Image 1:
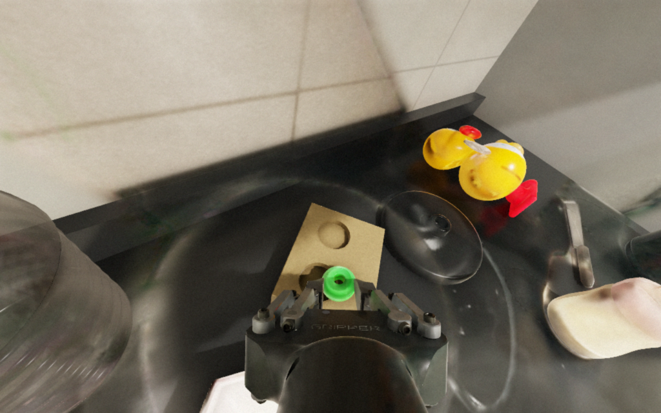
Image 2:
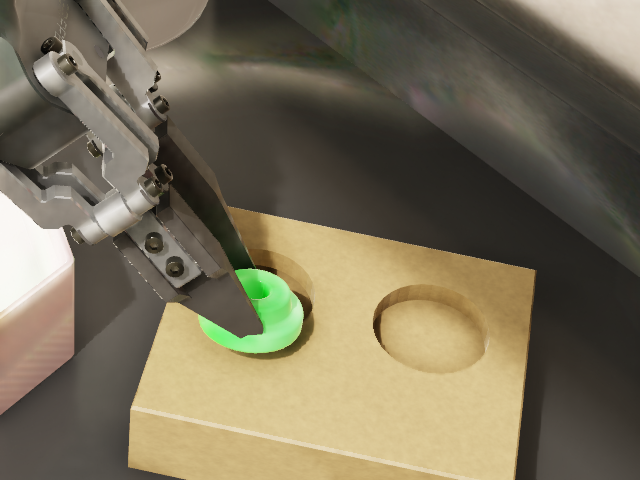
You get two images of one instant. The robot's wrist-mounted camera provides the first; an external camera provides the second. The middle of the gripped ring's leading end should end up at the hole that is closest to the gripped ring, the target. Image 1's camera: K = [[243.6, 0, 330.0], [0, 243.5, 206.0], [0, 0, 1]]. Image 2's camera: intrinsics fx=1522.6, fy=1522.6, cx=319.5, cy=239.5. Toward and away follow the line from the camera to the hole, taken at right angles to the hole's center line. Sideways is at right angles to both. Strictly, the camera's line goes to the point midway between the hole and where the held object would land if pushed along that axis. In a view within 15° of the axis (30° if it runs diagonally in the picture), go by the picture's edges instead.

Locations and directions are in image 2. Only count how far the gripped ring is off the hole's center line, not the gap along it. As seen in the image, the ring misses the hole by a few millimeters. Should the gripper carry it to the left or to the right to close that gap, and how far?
To the right, 1.0 mm

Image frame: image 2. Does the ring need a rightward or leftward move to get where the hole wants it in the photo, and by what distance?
Rightward, 1.0 mm

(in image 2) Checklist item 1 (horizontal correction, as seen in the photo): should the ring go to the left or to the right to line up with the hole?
Right

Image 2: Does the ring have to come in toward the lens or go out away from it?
out

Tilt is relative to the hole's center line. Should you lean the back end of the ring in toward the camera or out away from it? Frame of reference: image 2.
toward

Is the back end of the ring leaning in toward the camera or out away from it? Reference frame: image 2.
away
